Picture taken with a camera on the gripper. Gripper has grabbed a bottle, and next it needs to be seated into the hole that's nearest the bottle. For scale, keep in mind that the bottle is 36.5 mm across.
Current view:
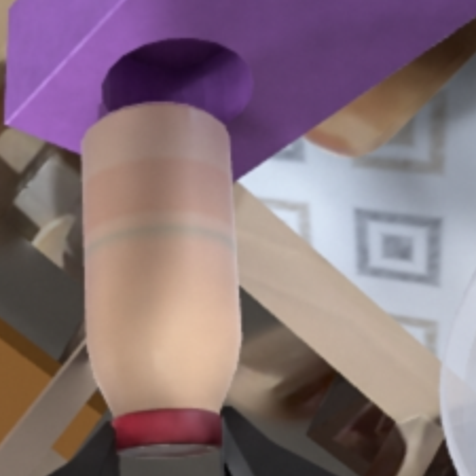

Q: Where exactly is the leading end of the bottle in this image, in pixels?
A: (154, 134)
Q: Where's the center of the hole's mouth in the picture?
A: (177, 91)
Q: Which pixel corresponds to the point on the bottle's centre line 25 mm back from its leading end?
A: (158, 228)
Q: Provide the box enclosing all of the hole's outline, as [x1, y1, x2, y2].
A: [102, 38, 253, 137]
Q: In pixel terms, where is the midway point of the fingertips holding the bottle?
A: (169, 435)
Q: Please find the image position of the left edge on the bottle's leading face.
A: (84, 139)
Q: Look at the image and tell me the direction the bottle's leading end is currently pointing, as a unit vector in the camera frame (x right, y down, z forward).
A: [-0.03, -0.98, 0.21]
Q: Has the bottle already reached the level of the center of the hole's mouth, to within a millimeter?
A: No
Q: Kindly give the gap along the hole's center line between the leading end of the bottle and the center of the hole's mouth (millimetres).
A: 8.4
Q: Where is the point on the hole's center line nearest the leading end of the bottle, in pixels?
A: (178, 120)
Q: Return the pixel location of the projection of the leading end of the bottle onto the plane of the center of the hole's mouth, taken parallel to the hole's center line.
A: (153, 107)
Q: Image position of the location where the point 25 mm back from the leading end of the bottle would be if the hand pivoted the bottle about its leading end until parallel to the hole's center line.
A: (156, 221)
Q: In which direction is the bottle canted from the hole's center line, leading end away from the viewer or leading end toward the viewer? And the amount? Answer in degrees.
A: 8 degrees toward
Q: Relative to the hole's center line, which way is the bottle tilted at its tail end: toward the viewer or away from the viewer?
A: Away
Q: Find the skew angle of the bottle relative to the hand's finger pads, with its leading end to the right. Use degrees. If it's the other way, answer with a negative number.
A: -1
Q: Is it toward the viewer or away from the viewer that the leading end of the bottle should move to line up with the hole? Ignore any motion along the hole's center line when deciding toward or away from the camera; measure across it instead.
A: Toward
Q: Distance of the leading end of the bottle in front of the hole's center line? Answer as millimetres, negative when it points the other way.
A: -5.4
